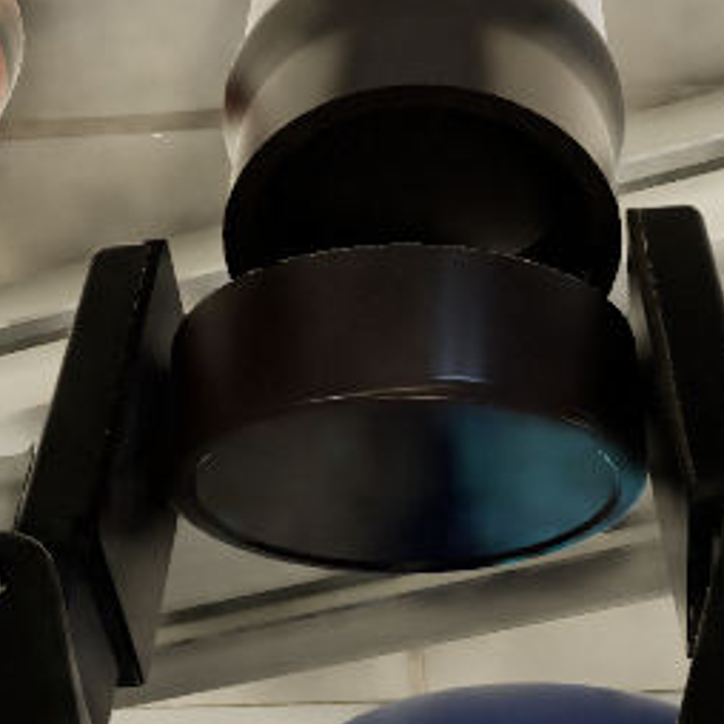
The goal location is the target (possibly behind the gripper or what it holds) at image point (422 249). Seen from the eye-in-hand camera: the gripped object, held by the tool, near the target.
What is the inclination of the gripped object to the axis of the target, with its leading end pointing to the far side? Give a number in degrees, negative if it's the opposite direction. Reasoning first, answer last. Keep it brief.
If it were straight, the gripped object would be seen about 44° from end-on
It's seen about 64° from end-on
Its back end leans 64 - 44 = 20° to the far side, so its leading end points to the near side
Answer: -20

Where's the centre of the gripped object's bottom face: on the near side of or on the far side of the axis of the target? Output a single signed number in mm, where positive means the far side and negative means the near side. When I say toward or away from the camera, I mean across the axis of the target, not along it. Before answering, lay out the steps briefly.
Leading end at [403, 358], target at [422, 249]
Gap along the axis ≈ 9.3 mm
Pushed straight on, it lands at [404, 294]
Its miss has a component of 44.8 px to the far side
Scale that way ≈ 7.47 px/mm
Offset = 44.8 / 7.47 = 6.0 mm
Answer: +6.0

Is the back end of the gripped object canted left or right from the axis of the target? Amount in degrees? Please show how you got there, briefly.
Leading end at [403, 358]
10 mm back along its center line: [404, 456]
If it were straight, that would be at [402, 435]
The difference has a component of 2.2 px right
At about 10.75 px/mm, that's 2.2 / 10.75 = 0.2 mm
Its back end leans asin(0.2 / 10) = 1° that way, so its leading end points left
Answer: 1° right
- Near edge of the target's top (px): [424, 83]
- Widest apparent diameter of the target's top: 402 px
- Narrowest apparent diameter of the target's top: 306 px
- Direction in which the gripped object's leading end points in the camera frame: [-0.01, -0.81, 0.59]
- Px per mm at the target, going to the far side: 7.6
